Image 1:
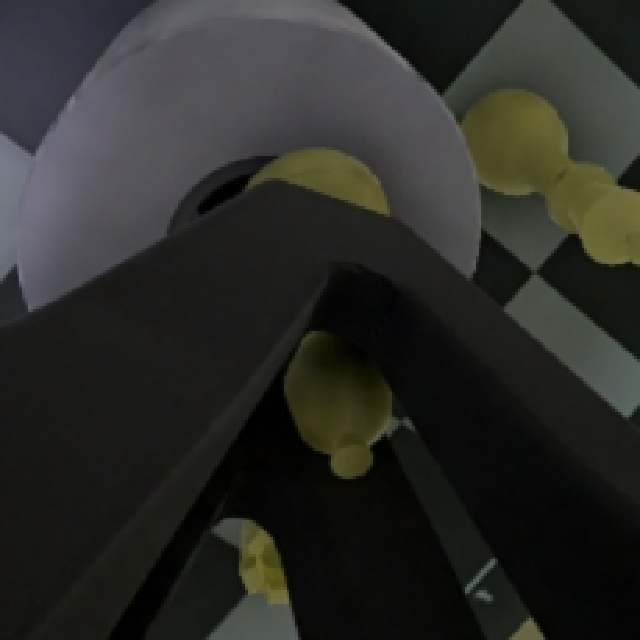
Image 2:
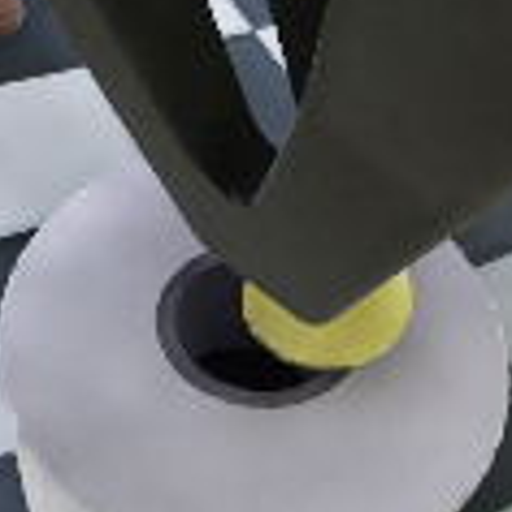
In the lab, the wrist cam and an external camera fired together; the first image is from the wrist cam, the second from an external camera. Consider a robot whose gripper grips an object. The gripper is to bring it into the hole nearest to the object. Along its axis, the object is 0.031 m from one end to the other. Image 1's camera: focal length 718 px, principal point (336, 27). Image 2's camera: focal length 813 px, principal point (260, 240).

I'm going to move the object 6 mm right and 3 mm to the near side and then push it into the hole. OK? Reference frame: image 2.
No. That move goes the wrong way. Swing the object's back end 4° right and 5° to the far side, pivoting on its leading end. Move the object 6 mm left and 3 mm to the near side. Then guide it straight in.
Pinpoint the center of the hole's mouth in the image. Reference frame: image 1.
(260, 243)
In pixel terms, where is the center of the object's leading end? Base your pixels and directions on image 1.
(310, 215)
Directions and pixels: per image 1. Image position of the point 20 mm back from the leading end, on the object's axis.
(322, 342)
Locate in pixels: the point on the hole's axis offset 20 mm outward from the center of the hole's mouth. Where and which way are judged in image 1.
(273, 356)
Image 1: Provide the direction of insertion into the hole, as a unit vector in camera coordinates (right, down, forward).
[-0.16, -0.18, 0.97]
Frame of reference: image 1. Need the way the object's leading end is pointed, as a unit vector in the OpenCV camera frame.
[-0.09, -0.28, 0.96]
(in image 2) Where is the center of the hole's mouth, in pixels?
(261, 319)
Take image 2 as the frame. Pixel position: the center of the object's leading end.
(325, 303)
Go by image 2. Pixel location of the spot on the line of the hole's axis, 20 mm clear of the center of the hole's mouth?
(292, 184)
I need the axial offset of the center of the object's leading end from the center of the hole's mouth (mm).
1
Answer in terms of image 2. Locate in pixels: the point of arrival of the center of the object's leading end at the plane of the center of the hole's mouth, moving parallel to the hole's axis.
(322, 311)
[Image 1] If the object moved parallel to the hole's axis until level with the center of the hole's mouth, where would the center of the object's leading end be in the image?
(308, 209)
